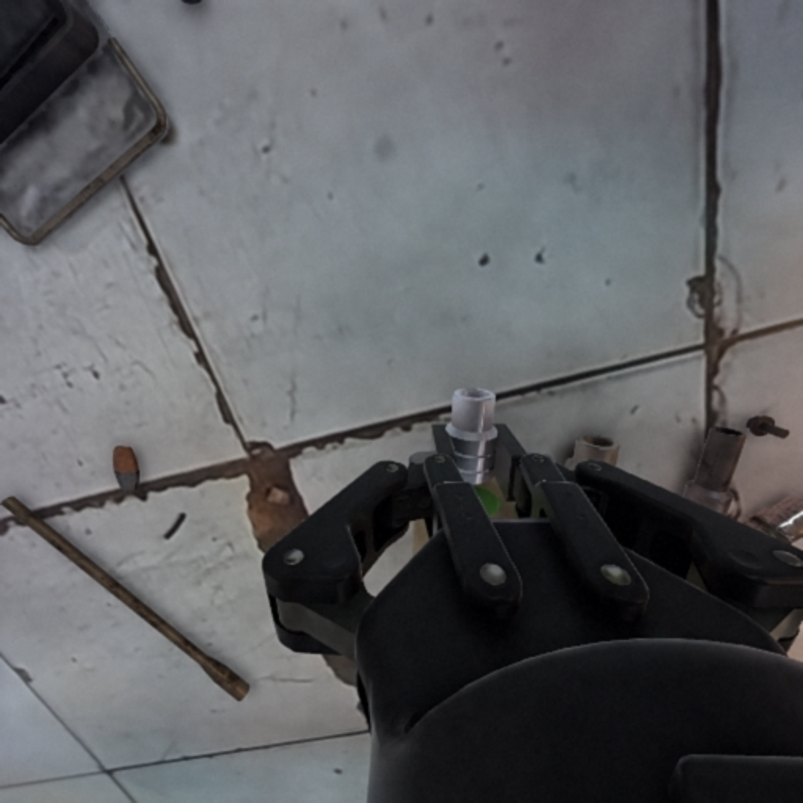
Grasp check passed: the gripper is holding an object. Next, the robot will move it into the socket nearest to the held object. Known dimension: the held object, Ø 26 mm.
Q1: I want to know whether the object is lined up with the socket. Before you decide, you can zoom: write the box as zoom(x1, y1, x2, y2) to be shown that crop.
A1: zoom(380, 390, 580, 590)
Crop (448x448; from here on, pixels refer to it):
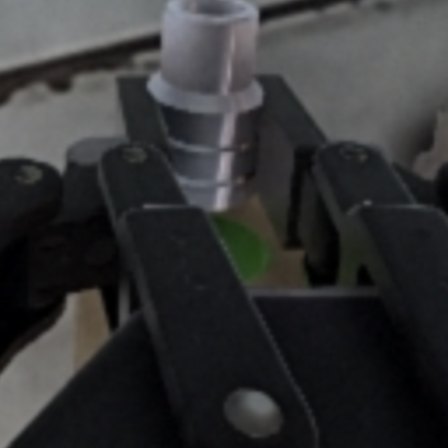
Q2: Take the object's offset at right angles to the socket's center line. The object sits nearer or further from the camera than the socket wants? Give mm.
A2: Nearer, 4.2 mm.
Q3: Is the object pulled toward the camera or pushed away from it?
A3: pulled
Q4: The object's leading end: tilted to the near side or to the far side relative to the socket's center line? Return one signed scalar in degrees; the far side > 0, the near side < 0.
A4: 0
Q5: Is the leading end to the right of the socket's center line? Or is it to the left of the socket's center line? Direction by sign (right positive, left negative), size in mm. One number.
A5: -3.9
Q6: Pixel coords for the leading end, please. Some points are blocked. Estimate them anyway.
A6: (198, 182)
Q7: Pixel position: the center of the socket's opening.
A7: (210, 246)
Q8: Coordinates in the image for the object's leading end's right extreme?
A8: (256, 189)
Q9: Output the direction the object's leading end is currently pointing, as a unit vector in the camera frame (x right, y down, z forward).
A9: [0.00, 0.95, 0.31]
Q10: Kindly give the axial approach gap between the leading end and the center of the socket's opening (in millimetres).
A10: 19.4 mm
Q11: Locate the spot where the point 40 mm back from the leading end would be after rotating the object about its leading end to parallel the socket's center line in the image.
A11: (211, 16)
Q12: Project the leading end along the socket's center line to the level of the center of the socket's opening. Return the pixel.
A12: (192, 254)
